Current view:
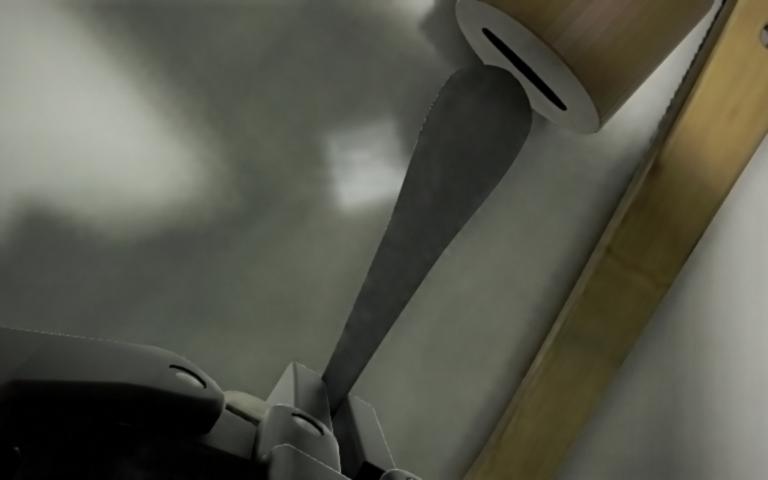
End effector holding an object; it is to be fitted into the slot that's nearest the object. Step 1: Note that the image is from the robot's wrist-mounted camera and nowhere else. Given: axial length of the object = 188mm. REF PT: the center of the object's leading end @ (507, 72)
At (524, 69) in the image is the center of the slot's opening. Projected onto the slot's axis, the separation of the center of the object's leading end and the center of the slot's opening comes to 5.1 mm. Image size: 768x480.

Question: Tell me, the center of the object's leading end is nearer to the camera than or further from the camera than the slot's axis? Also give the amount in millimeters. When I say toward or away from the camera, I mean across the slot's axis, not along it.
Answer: nearer, 6.3 mm
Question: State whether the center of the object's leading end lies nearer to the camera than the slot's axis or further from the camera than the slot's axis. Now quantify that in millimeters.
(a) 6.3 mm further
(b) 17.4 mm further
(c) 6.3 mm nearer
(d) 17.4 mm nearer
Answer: c
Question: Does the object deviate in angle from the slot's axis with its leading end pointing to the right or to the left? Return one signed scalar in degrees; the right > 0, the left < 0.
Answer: -12.5
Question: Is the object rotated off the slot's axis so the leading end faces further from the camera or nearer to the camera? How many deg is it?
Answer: further, 14.1°
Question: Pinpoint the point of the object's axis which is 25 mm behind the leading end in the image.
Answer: (456, 163)
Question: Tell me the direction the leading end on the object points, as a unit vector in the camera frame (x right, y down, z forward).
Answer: [0.48, -0.85, 0.24]
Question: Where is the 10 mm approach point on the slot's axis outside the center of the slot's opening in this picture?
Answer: (495, 101)
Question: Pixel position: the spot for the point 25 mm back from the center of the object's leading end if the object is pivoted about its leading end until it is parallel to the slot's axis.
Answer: (431, 154)
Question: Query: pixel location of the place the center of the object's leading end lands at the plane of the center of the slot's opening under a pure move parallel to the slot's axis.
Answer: (522, 55)
